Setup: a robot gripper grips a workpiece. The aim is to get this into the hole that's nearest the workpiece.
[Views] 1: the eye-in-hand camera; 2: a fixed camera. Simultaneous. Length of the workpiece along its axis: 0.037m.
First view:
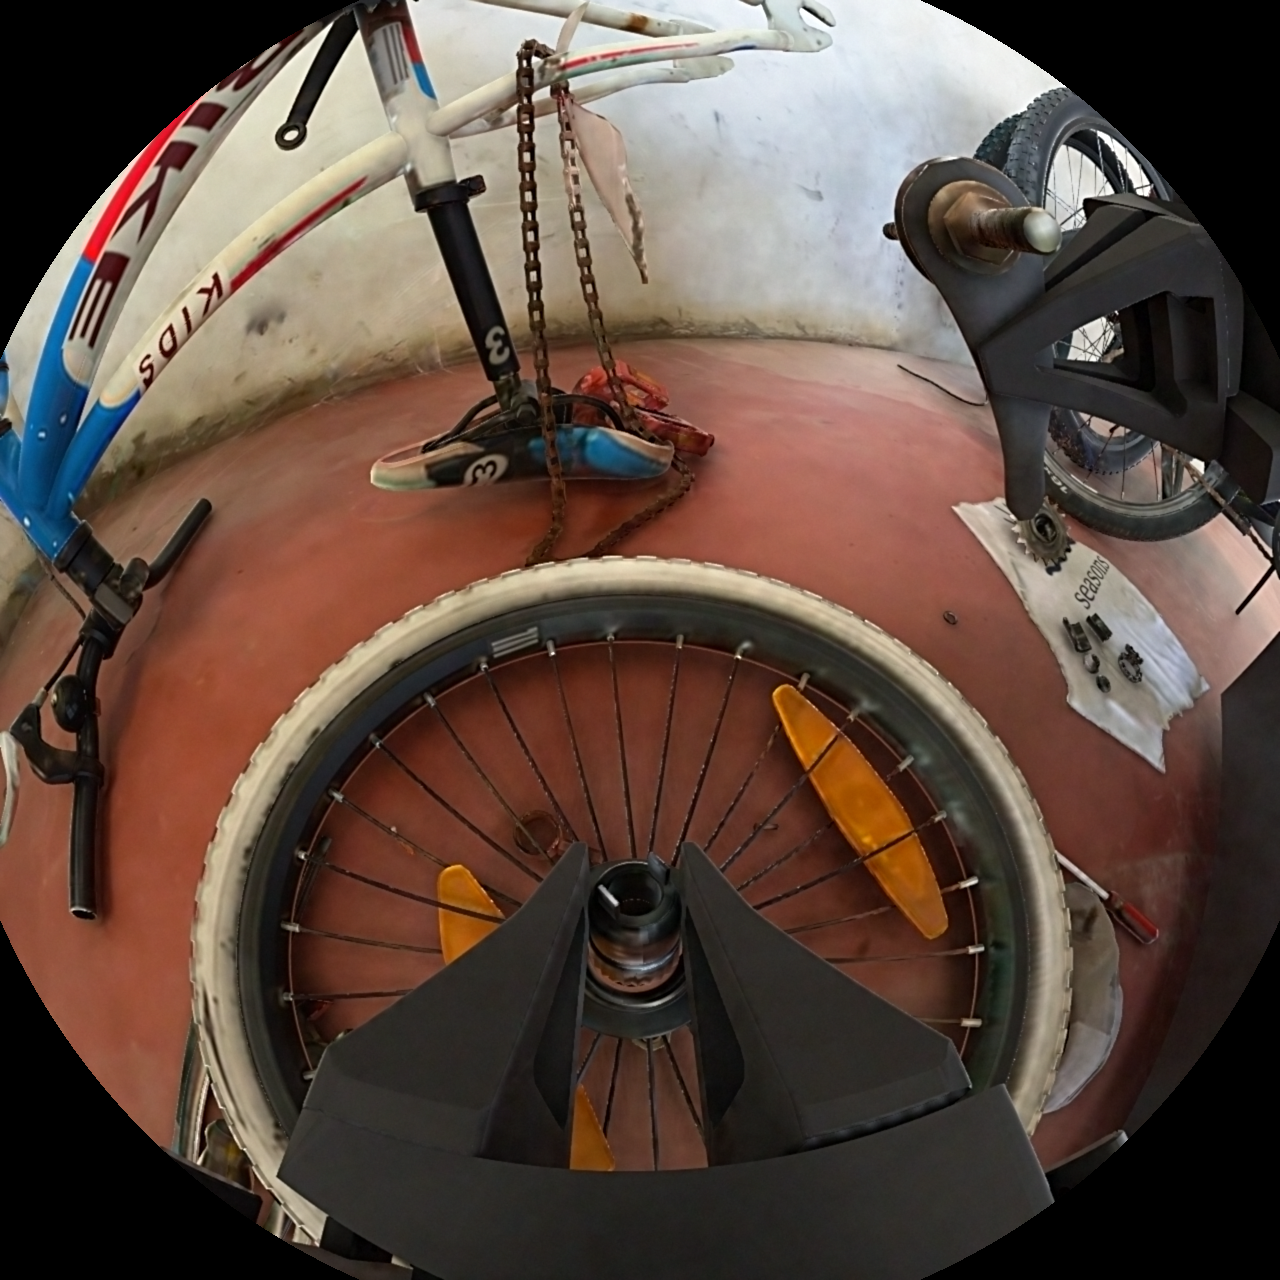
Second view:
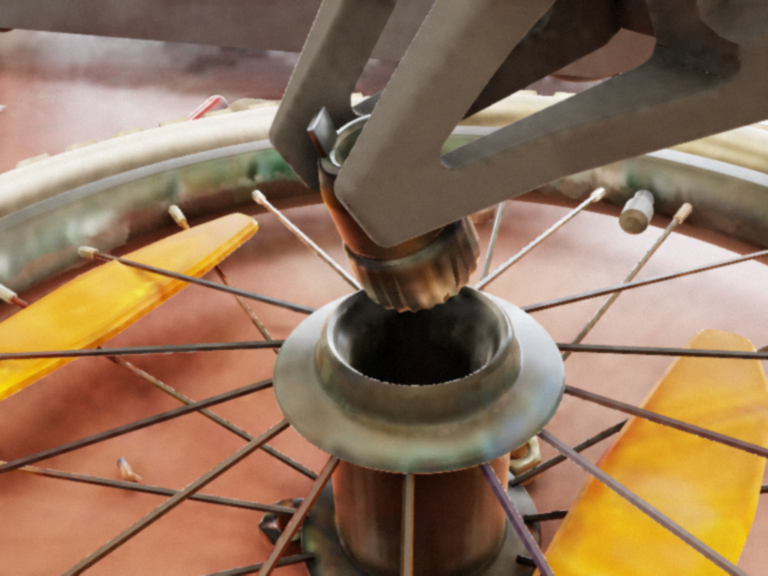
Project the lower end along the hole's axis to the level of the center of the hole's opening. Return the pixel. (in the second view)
(424, 323)

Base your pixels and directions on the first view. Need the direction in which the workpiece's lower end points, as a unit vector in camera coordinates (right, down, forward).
[0.00, 0.88, 0.48]

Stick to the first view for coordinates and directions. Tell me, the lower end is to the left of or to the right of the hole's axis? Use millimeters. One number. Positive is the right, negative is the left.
0

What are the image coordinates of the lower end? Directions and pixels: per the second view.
(423, 269)

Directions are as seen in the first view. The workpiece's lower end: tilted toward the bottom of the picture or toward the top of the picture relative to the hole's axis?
down

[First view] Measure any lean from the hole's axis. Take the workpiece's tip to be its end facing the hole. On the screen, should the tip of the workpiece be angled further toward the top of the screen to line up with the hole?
Yes

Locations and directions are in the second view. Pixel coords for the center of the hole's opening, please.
(416, 326)

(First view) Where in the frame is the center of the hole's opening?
(633, 946)

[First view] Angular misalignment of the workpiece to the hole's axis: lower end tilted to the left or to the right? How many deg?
1 deg right

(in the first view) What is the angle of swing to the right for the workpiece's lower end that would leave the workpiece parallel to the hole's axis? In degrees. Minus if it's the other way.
-1

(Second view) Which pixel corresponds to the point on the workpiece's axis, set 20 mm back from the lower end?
(388, 192)

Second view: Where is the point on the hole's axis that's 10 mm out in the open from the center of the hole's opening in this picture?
(416, 284)

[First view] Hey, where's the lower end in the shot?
(635, 950)

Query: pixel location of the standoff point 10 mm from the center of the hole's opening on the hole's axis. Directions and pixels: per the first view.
(634, 944)

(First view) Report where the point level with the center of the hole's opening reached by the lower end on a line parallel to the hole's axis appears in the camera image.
(634, 952)

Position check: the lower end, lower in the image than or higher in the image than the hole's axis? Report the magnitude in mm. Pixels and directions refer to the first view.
2 mm lower
